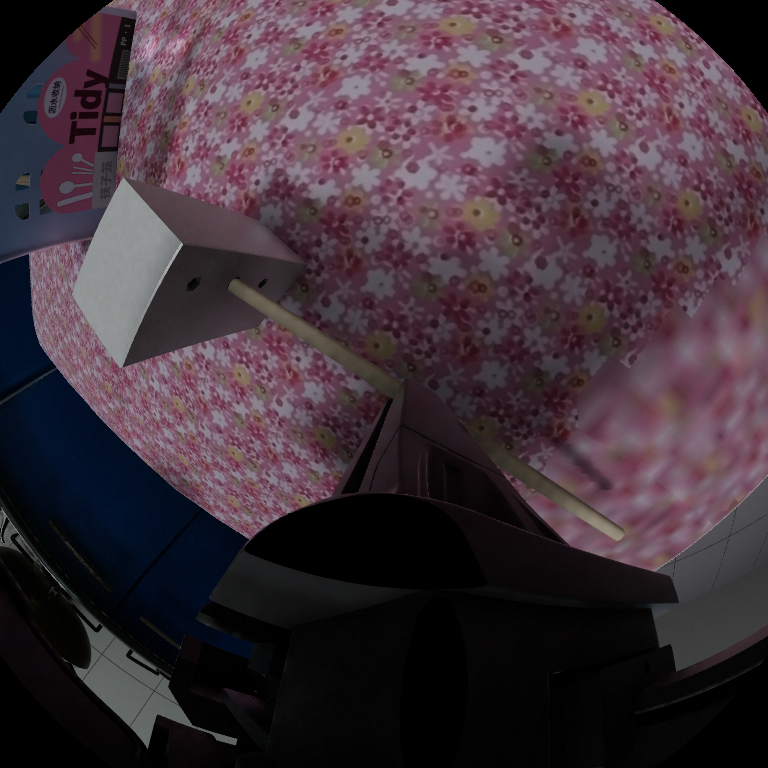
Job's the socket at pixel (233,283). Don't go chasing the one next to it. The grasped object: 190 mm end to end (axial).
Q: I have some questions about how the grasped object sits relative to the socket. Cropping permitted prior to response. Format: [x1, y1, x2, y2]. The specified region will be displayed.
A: [180, 250, 320, 390]
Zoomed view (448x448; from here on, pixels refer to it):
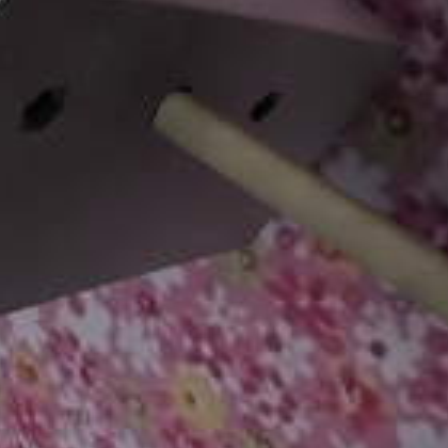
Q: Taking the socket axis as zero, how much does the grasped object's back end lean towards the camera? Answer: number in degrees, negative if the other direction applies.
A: -1
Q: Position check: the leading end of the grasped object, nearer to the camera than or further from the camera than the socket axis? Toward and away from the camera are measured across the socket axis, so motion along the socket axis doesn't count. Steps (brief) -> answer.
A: Leading end at (167, 108), socket at (171, 107)
Gap along the axis ≈ 3.2 mm
Pushed straight in, it lands at (146, 86)
Its miss has a component of 32.0 px nearer to the camera
Scale that way ≈ 4.27 px/mm
Offset = 32.0 / 4.27 = 7.5 mm
So: Nearer
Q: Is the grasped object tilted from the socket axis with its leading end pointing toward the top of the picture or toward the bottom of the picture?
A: Down
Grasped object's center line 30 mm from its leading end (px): (429, 277)
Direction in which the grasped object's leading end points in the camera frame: [-0.83, -0.54, -0.16]
